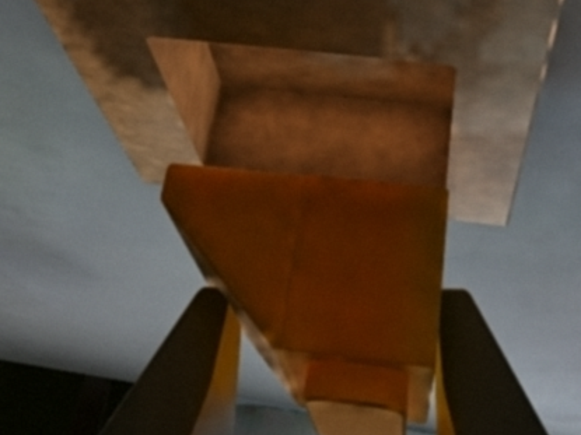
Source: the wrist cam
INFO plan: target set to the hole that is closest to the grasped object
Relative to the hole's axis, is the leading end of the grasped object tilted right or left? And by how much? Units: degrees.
left, 1°
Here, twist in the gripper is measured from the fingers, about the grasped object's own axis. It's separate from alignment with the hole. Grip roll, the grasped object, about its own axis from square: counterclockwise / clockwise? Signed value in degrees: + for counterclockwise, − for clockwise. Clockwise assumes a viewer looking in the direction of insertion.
0
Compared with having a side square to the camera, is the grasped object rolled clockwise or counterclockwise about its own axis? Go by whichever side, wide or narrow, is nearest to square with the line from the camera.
counterclockwise
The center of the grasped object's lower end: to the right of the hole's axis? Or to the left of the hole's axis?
right
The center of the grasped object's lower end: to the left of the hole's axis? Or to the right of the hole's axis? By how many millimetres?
right, 2.9 mm
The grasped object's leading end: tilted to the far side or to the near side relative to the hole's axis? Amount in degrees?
0°
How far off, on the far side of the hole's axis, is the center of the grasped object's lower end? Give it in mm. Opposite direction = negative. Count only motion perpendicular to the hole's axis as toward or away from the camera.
3.0
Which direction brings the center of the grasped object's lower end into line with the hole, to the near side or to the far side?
near side
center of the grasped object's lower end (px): (315, 225)
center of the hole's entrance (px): (310, 123)
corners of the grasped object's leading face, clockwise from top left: (166, 159), (449, 186), (438, 279), (213, 254)
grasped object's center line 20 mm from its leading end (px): (292, 389)
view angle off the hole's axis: 64°
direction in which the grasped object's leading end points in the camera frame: [0.14, -0.85, 0.50]
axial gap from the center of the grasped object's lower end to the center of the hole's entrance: 12.4 mm
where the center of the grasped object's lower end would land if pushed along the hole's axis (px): (330, 137)
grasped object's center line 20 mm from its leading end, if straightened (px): (288, 388)
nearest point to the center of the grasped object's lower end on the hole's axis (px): (294, 212)
